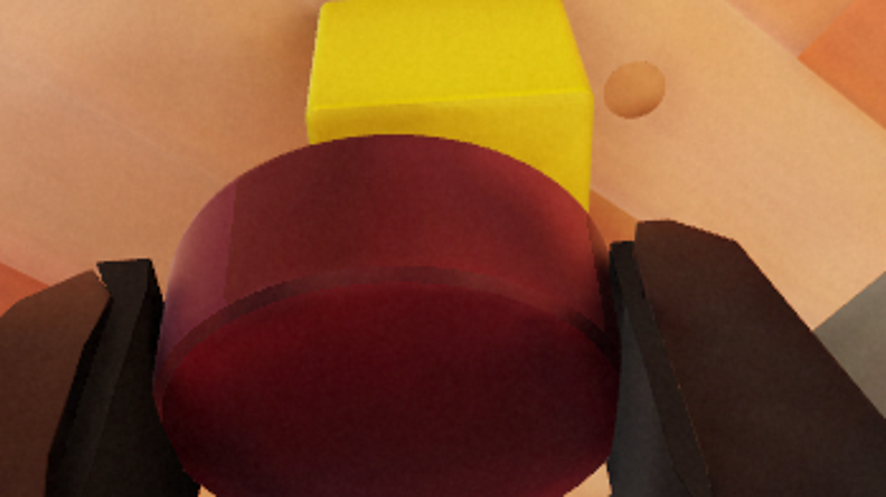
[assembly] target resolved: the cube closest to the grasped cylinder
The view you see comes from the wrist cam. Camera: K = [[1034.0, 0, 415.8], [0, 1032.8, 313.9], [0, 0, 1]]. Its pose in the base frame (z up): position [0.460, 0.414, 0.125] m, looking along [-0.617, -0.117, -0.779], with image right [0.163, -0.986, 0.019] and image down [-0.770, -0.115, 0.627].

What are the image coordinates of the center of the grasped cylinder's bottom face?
[392, 290]
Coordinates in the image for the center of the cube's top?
[455, 220]
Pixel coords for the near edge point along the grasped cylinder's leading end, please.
[378, 124]
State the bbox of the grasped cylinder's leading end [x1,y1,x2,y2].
[173, 124, 607, 411]
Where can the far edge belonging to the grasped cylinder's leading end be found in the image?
[402, 411]
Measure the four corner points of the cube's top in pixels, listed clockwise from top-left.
[305, 111], [596, 92], [584, 314], [336, 329]
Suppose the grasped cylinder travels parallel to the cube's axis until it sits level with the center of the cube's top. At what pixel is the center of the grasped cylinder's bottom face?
[392, 207]
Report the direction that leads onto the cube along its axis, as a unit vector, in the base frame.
[0.00, 0.00, -1.00]
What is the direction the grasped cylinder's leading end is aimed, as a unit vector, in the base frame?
[0.20, 0.04, -0.98]
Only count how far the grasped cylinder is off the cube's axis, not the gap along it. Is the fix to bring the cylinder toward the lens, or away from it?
Away from the lens, 2.1 mm.
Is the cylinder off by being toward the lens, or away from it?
Toward the lens, 2.1 mm.
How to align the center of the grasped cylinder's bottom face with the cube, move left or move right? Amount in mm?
Right, 6.8 mm
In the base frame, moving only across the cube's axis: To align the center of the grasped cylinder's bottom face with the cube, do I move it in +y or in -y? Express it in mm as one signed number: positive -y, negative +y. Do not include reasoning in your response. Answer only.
7.1
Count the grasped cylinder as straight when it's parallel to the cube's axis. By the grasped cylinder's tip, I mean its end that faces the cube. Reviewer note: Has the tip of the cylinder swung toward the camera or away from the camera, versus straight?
The tip has swung 11.8° toward the camera.
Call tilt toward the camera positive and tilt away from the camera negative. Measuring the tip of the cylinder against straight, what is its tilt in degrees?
+11.8°
